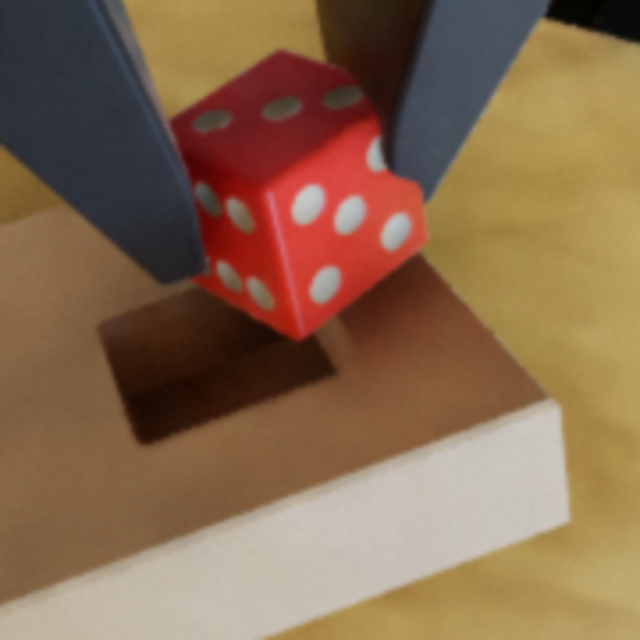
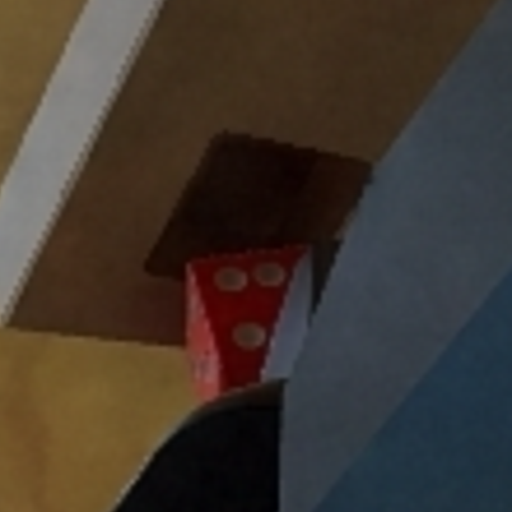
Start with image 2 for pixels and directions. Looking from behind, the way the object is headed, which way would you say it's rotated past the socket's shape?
Counterclockwise.
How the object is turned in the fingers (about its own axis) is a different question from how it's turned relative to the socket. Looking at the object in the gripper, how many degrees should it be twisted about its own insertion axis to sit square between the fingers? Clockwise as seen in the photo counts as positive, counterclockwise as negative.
28.8°
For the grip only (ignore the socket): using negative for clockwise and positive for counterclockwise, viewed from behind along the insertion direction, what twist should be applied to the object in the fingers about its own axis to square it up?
-28.8°
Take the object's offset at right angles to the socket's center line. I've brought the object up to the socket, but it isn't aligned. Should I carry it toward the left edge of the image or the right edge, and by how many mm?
The right edge, 2.9 mm
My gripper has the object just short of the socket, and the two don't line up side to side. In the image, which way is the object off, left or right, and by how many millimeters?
Left, 2.9 mm
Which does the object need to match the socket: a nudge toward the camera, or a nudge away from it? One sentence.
It needs a nudge toward the camera.
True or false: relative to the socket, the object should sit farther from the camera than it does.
False
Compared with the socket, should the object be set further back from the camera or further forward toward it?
Further forward
